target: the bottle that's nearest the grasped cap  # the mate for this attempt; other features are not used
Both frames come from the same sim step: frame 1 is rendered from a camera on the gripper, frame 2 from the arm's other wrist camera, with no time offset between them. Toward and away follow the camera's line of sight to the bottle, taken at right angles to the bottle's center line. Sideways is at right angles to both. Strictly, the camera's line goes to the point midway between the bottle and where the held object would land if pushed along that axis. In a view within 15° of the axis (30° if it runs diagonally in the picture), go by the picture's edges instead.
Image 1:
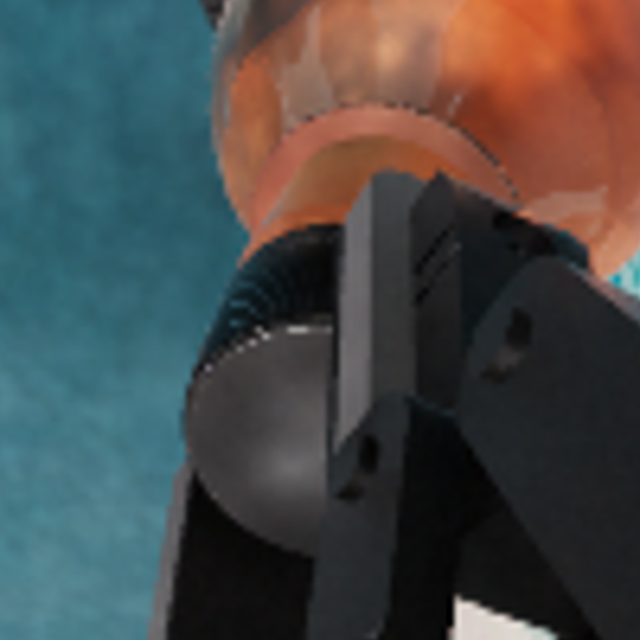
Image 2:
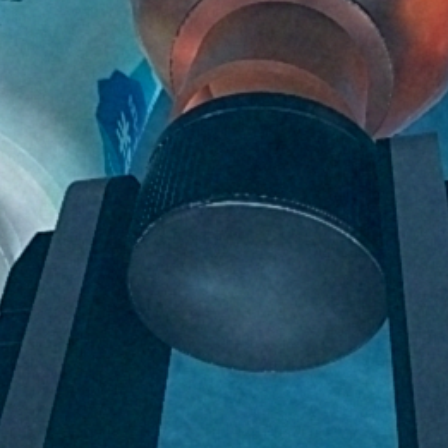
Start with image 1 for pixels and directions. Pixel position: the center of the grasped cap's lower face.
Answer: (358, 346)
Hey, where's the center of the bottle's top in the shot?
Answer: (349, 309)
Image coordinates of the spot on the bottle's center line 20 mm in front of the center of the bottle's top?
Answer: (296, 420)
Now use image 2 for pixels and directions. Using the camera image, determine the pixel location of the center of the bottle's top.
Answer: (263, 146)
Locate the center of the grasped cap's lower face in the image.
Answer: (267, 188)
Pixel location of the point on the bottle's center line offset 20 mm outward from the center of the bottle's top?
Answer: (236, 251)
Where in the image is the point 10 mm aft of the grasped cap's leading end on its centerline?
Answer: (261, 249)
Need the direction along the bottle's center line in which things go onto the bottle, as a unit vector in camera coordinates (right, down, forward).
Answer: [0.14, -0.58, 0.80]
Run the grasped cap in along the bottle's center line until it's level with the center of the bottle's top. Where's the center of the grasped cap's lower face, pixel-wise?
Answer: (274, 161)
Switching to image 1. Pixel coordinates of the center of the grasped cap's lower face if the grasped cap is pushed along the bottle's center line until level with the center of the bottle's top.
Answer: (372, 316)
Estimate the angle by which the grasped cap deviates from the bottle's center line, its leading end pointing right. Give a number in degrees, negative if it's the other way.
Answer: -7
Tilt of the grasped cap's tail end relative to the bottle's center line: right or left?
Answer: right
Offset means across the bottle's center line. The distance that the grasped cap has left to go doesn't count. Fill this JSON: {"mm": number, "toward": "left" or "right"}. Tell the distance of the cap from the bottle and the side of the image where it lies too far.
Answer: {"mm": 3, "toward": "right"}
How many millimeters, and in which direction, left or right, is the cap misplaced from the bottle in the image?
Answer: 3 mm, right
